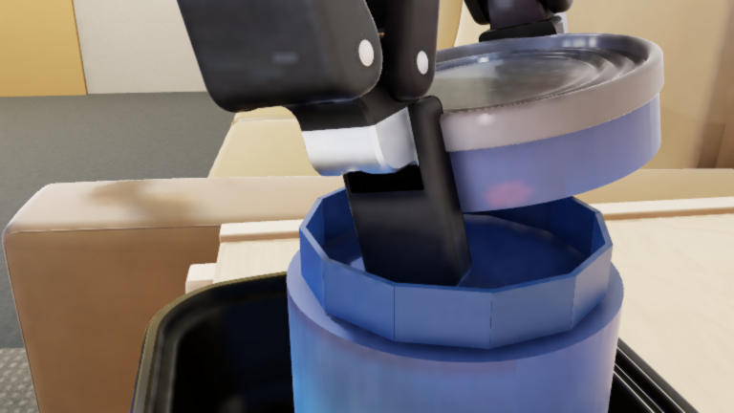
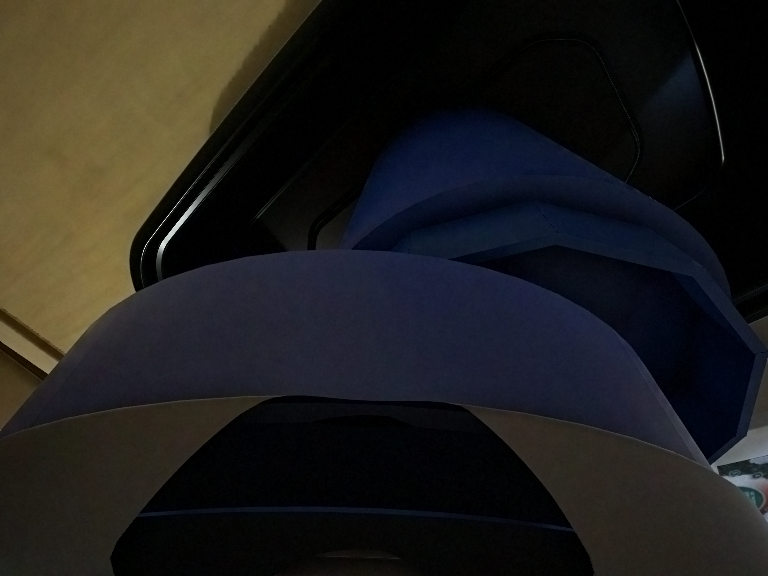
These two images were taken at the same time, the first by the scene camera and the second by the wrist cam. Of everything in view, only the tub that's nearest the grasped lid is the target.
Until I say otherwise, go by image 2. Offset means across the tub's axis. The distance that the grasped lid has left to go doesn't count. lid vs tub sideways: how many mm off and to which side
22.9 mm, left

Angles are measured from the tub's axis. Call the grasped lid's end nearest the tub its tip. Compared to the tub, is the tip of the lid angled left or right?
Left.

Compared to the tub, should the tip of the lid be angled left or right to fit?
Right.

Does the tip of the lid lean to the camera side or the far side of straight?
It leans to the camera side, by 10°.

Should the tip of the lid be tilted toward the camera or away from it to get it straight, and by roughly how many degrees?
Away from the camera, 10°

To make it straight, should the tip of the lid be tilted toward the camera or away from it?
The tip should be tilted 10° away from the camera.

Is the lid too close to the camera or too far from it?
Too close

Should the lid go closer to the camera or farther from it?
Farther

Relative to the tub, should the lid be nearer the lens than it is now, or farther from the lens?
Farther
